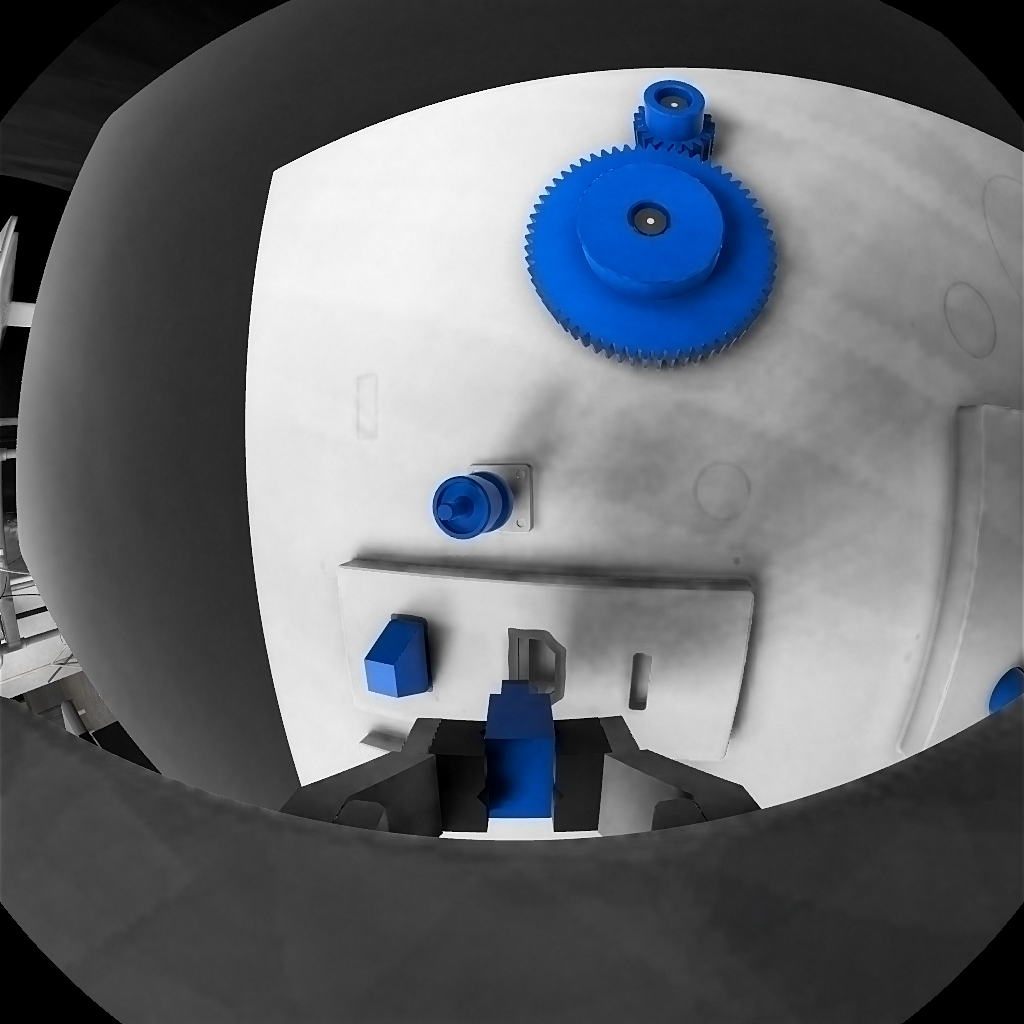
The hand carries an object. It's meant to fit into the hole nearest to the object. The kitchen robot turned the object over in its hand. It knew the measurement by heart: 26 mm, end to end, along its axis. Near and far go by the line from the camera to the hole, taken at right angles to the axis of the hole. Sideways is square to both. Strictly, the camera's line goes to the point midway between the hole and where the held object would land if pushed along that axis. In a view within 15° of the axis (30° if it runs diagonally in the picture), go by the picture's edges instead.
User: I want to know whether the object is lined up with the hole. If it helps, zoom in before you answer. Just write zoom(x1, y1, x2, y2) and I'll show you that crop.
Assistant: zoom(400, 590, 660, 850)
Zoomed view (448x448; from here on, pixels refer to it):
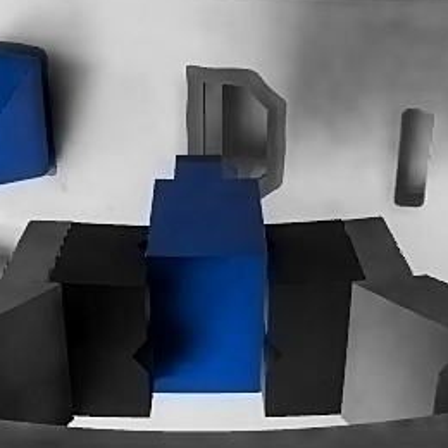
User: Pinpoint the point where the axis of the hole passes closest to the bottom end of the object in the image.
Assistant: (206, 191)
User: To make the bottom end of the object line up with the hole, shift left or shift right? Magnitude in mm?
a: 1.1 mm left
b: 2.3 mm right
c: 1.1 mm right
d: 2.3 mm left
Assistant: a
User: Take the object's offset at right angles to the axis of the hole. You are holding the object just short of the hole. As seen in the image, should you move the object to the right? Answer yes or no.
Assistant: No
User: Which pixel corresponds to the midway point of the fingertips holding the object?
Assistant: (207, 269)
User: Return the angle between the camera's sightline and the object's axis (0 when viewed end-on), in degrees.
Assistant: 33
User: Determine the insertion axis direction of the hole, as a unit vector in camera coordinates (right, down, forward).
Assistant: [0.29, -0.12, 0.95]
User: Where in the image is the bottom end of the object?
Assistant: (207, 205)
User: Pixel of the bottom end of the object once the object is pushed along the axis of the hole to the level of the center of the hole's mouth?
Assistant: (235, 154)
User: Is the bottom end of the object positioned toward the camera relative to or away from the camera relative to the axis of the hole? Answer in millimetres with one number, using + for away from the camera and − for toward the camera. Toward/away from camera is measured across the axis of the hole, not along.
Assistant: 2.2
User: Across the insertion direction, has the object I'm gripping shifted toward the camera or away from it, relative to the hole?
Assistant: It has shifted away from the camera.
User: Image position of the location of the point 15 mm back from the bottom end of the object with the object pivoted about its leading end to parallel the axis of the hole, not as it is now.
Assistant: (172, 267)
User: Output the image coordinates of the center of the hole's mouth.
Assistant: (234, 140)
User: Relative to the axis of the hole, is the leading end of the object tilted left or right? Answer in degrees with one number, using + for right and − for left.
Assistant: -15
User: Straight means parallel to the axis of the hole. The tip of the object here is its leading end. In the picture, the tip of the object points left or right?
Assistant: left
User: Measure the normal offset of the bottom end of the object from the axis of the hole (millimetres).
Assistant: 2.4
